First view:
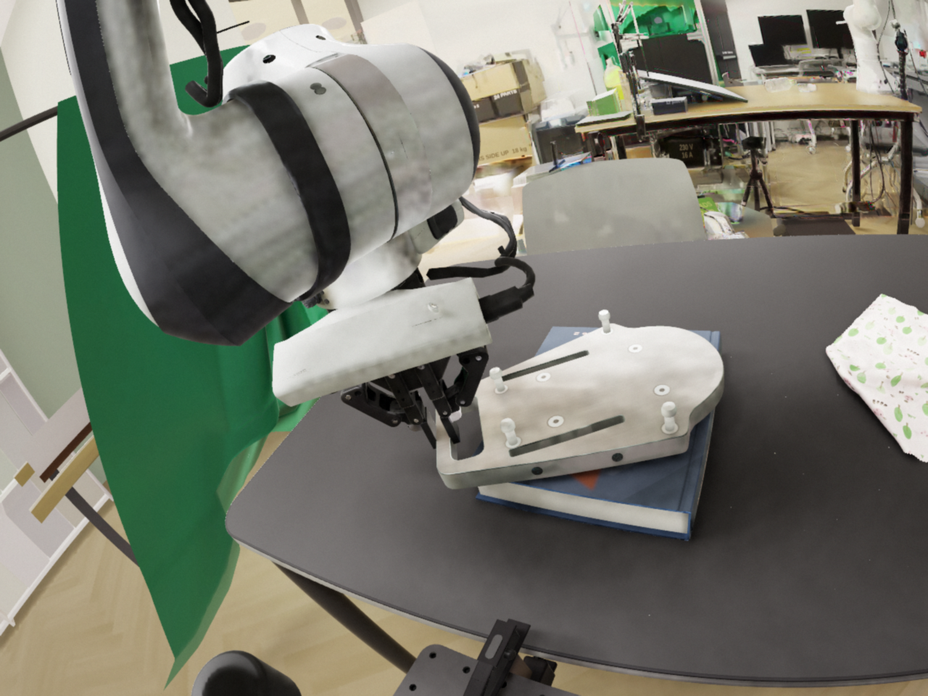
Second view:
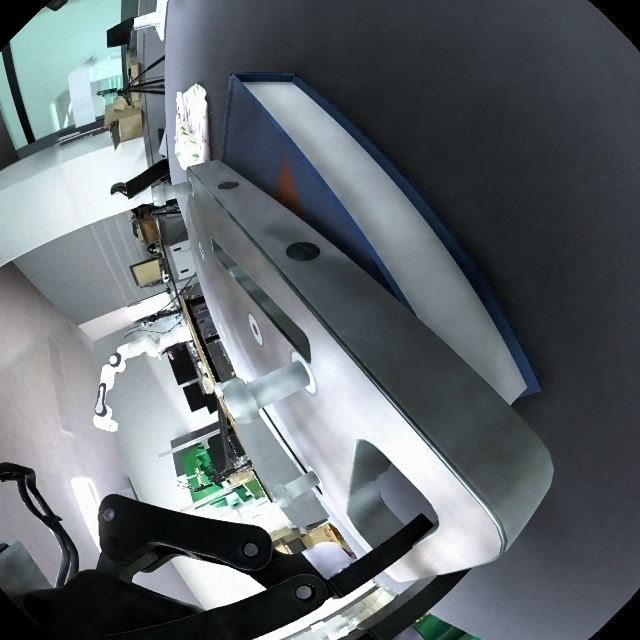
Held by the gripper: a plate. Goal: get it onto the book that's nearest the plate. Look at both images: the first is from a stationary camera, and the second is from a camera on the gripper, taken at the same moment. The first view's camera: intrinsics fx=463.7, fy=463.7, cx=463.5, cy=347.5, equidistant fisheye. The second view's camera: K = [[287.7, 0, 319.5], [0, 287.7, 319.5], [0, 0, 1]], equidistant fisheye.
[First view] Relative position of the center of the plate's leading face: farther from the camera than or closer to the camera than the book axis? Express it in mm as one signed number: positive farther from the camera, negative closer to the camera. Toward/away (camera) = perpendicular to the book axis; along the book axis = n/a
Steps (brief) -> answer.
The first view: leading end at [583, 406], book at [596, 395]
The second view: leading end at [276, 331], book at [272, 334]
Let g be the gap along the axis, d the offset away from the first view's camera, and s the offset to the right in the first view
s ≈ -14.1 mm
In the first view it looks -8.3 mm out along the axis: 0.76 g + 0.65 d + 0.01 s = -8.3
In the second view it looks -0.3 mm across the axis (down is positive): 0.66 d - 0.75 s = -0.3
Solving: g = 3.4 mm, d = -16.5 mm
=> -16.5
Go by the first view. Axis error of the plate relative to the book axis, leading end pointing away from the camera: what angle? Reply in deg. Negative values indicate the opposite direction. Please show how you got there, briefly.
Leading end at [583, 406]
30 mm back along its center line: [578, 382]
If it were straight, that would be at [578, 382]
The difference has a component of 0.3 px farther from the camera
At about 0.68 px/mm, that's 0.3 / 0.68 = 0.4 mm
Its rear end leans asin(0.4 / 30) = 1° that way, so its leading end points closer to the camera
=> -1
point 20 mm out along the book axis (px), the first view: [593, 379]
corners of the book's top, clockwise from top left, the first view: [552, 326], [700, 329], [662, 507], [461, 471]
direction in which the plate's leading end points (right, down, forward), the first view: [0.31, 0.81, 0.49]
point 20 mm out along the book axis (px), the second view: [244, 345]
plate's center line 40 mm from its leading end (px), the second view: [212, 358]
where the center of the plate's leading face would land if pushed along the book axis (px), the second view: [281, 329]
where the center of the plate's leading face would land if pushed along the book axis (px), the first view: [584, 409]
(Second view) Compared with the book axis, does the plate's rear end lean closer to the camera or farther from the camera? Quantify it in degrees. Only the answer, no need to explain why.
farther, 1 deg
